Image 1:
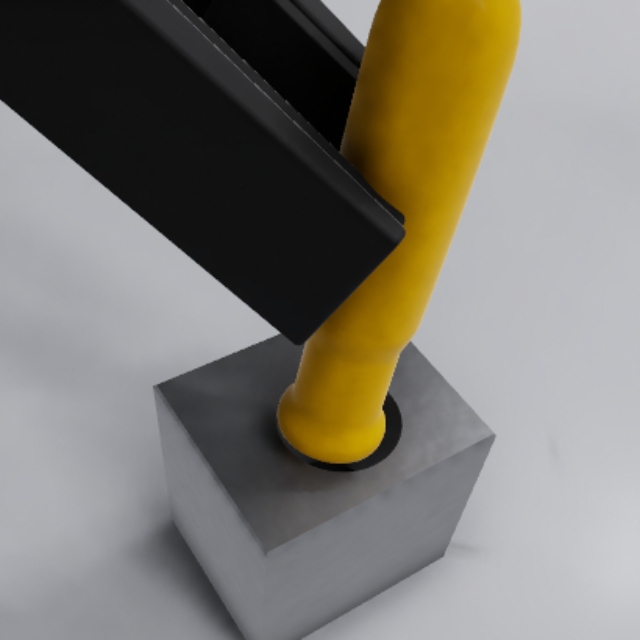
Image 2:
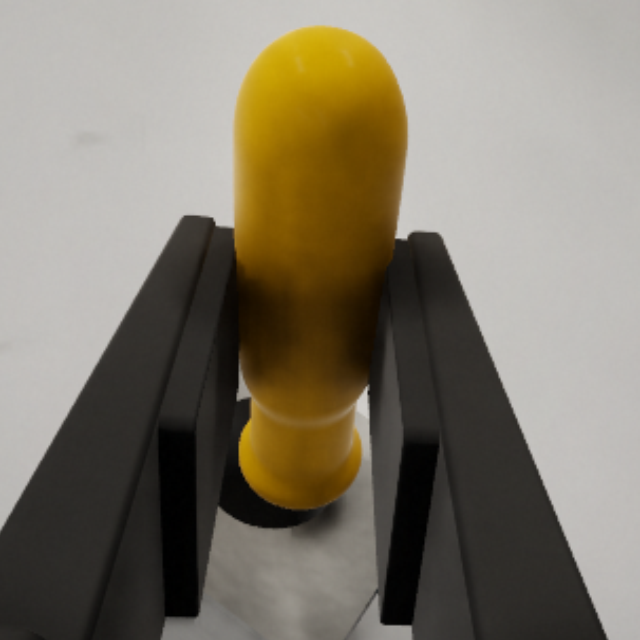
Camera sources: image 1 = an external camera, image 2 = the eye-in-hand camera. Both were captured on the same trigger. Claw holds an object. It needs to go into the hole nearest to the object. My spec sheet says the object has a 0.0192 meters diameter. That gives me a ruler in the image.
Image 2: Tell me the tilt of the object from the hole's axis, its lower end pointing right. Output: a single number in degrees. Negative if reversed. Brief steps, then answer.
Lower end at (300, 458)
50 mm back along its center line: (314, 242)
If it were straight, that would be at (392, 267)
The difference has a component of 82.2 px left
At about 8.76 px/mm, that's 82.2 / 8.76 = 9.4 mm
Its tail end leans asin(9.4 / 50) = 11° that way, so its lower end points right
=> 11

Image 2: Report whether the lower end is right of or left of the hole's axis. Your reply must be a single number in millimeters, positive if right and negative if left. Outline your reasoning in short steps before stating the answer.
Lower end at (300, 458), hole at (270, 459)
Gap along the axis ≈ 2.4 mm
Pushed straight in, it lands at (297, 464)
Its miss has a component of 26.0 px right
Scale that way ≈ 6.26 px/mm
Offset = 26.0 / 6.26 = 4.2 mm
=> 4.2
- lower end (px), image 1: (329, 427)
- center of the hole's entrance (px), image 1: (339, 418)
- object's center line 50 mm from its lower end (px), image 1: (406, 166)
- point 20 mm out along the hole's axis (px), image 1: (351, 344)
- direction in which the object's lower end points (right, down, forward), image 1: [-0.20, 0.68, 0.71]
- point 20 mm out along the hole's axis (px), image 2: (297, 398)
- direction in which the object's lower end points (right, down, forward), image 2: [-0.11, 0.59, 0.80]
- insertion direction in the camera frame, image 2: [-0.29, 0.53, 0.80]
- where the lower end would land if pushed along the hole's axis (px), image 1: (327, 435)
